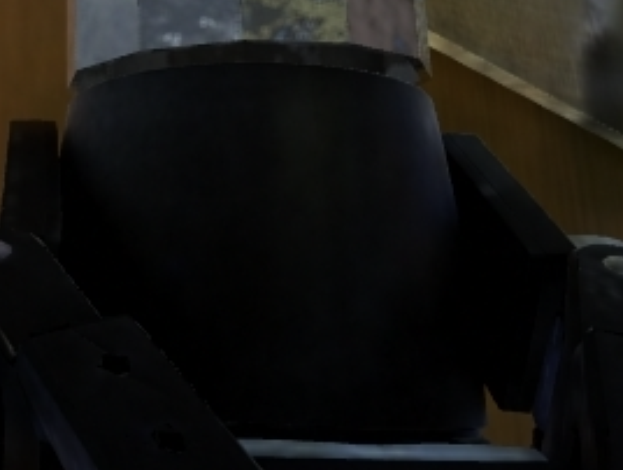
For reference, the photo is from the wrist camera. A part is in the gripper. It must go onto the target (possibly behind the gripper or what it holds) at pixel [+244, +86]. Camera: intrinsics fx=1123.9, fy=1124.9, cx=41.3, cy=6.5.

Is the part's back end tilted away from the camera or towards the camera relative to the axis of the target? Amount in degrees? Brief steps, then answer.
If it were straight, the part would be seen about 79° from end-on
It's seen about 77° from end-on
Its back end leans 79 - 77 = 2° towards the camera, so its leading end points away from the camera
So: towards, 2°
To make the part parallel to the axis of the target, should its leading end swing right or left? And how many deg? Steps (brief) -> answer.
Leading end at (245, 105)
30 mm back along its center line: (251, 322)
If it were straight, that would be at (257, 322)
The difference has a component of 5.6 px left
At about 7.48 px/mm, that's 5.6 / 7.48 = 0.7 mm
Its back end leans asin(0.7 / 30) = 1° that way, so its leading end points right
So: left, 1°
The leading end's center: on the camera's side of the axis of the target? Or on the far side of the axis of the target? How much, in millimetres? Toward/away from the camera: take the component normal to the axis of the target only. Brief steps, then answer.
Leading end at (245, 105), target at (244, 86)
Gap along the axis ≈ 1.9 mm
Pushed straight on, it lands at (244, 93)
Its miss has a component of 6.5 px away from the camera
Scale that way ≈ 1.49 px/mm
Offset = 6.5 / 1.49 = 4.4 mm
So: far side, 4.4 mm
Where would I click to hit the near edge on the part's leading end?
(242, 60)
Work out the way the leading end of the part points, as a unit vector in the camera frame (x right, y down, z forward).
[0.03, -0.95, 0.30]
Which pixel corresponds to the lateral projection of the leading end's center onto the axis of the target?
(245, 99)
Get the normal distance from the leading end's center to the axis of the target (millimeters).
4.4 mm
